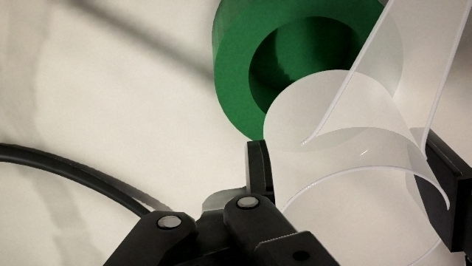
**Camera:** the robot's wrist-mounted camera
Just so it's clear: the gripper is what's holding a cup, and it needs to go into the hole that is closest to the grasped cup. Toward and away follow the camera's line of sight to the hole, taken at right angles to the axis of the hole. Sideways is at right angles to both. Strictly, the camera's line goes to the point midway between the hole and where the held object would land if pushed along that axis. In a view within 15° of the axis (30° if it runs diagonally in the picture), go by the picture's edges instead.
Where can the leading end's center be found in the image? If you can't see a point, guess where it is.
(327, 121)
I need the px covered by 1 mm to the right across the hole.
2.6
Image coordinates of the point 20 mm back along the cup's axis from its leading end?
(339, 161)
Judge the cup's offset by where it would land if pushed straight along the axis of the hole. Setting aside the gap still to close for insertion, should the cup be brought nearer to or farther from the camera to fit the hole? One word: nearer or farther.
nearer
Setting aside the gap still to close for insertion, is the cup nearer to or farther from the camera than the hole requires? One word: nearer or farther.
farther
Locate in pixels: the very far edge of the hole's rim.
(327, 122)
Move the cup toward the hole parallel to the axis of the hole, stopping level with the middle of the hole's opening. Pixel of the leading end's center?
(311, 79)
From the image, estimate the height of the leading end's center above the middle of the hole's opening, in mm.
30.5
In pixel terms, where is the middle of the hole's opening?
(309, 75)
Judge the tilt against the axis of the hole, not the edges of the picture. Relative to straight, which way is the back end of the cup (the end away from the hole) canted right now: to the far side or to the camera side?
Far side
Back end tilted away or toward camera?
away
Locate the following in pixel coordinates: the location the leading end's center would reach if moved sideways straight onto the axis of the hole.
(325, 115)
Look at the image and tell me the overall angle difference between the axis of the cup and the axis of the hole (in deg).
7
